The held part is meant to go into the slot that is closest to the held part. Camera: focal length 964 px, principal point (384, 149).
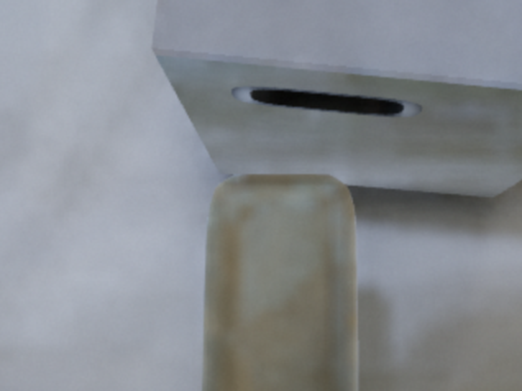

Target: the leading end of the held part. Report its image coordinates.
(282, 174)
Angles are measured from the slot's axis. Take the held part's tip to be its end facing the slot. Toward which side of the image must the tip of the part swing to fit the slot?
Right
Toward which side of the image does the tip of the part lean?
Left
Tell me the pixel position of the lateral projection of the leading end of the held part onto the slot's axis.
(319, 191)
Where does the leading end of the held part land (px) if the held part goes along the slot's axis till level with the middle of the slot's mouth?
(292, 76)
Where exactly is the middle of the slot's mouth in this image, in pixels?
(327, 102)
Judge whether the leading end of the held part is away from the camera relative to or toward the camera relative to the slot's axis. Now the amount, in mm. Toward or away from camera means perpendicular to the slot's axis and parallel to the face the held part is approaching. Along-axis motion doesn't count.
10 mm toward
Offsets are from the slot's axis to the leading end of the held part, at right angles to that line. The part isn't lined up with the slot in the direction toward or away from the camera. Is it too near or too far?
Too near
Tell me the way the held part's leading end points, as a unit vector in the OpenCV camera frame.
[0.00, -0.98, 0.17]
